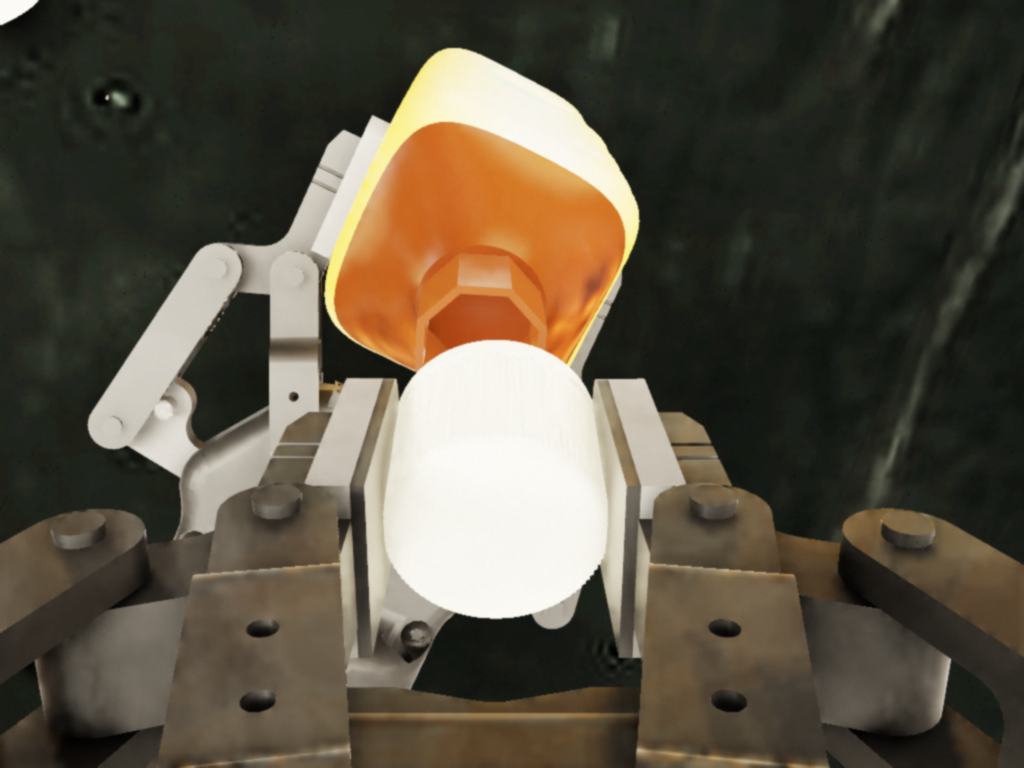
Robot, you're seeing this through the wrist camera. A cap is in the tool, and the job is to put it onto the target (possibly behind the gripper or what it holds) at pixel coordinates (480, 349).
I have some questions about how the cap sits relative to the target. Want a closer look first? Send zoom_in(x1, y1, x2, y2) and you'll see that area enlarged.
zoom_in(290, 140, 710, 560)
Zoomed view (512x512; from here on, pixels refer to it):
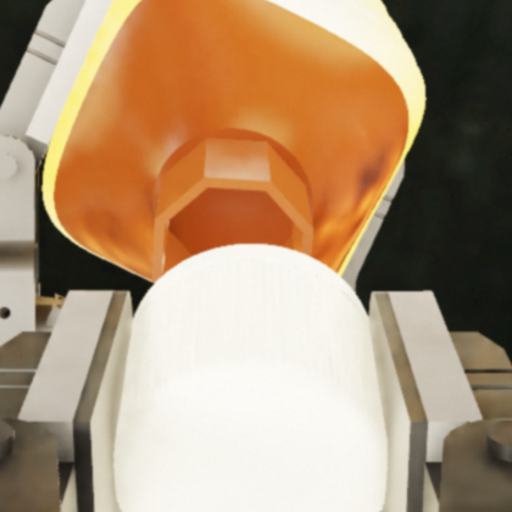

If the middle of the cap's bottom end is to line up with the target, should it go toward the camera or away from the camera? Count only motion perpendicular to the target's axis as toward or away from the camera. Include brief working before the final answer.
Leading end at (250, 351), target at (231, 255)
Gap along the axis ≈ 28.3 mm
Pushed straight on, it lands at (248, 270)
Its miss has a component of 15.5 px away from the camera
Scale that way ≈ 6.83 px/mm
Offset = 15.5 / 6.83 = 2.3 mm
Answer: toward

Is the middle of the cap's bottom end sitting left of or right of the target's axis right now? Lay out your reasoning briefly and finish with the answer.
Leading end at (250, 351), target at (231, 255)
Gap along the axis ≈ 28.3 mm
Pushed straight on, it lands at (248, 270)
Its miss has a component of 17.1 px right
Scale that way ≈ 7.24 px/mm
Offset = 17.1 / 7.24 = 2.4 mm
Answer: right

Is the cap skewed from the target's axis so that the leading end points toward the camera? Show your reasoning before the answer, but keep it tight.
If it were straight, the cap would be seen about 23° from end-on
It's seen about 32° from end-on
Its rear end leans 32 - 23 = 9° away from the camera, so its leading end points toward the camera
Answer: yes

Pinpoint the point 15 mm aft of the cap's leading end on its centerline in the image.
(251, 424)

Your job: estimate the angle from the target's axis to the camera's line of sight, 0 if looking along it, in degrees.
19

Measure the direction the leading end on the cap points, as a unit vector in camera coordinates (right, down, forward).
[-0.02, -0.50, 0.87]

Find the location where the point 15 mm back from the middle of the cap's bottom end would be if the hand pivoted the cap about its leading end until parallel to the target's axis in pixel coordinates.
(252, 405)
